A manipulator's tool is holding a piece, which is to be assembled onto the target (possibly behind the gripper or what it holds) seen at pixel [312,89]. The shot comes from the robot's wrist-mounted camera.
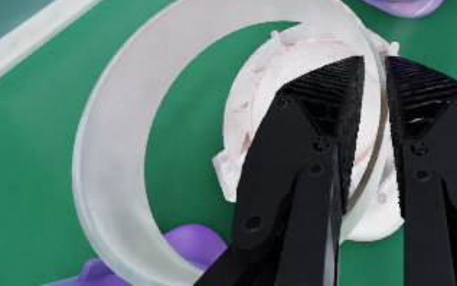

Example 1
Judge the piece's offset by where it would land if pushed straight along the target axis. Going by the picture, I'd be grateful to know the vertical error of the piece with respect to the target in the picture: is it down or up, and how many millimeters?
Down, 23.0 mm
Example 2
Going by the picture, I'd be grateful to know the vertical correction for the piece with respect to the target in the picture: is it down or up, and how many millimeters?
Up, 23.0 mm
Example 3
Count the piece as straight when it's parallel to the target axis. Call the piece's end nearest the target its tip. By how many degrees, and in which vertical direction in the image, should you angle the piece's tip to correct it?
3° down
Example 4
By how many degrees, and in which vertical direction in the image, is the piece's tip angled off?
3° up
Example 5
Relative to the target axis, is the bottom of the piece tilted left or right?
left
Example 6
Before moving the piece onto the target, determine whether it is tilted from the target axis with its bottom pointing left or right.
left
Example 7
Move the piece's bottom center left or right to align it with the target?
right
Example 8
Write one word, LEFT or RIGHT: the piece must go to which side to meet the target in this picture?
RIGHT
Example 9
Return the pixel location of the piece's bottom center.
[266, 121]
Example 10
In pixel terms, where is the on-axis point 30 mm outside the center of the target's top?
[300, 67]
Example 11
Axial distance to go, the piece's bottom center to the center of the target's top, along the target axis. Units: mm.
16.7 mm
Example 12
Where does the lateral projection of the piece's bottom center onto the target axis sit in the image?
[306, 78]
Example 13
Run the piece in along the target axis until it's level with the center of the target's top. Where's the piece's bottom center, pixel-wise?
[276, 130]
